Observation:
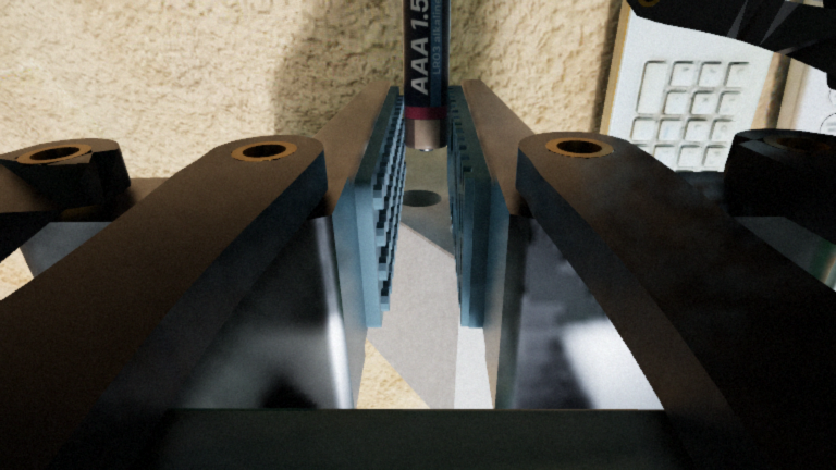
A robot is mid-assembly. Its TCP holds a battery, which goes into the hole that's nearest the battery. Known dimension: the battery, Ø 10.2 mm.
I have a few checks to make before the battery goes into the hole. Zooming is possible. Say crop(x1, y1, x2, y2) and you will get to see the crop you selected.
crop(250, 0, 580, 330)
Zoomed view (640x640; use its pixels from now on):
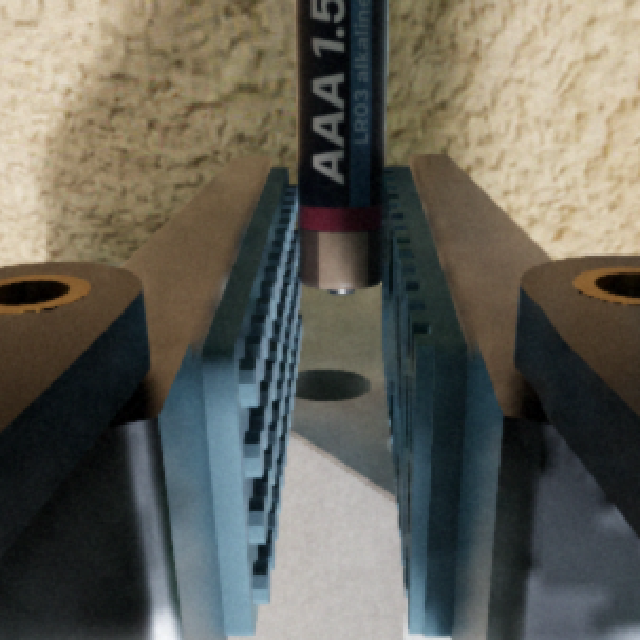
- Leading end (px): [340, 292]
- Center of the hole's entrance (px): [325, 384]
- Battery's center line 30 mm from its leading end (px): [341, 20]
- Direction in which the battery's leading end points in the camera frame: [0.00, 0.93, 0.36]
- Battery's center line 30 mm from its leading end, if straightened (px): [345, 20]
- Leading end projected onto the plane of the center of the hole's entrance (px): [339, 405]
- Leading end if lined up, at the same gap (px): [326, 277]

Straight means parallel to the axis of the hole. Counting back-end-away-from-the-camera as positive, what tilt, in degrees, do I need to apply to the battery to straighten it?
-4 degrees

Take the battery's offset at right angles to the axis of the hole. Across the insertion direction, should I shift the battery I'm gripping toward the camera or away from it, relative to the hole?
I should shift it away from the camera.

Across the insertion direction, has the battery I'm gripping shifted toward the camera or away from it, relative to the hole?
It has shifted toward the camera.

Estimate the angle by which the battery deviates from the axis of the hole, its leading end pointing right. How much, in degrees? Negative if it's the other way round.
1
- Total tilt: 4°
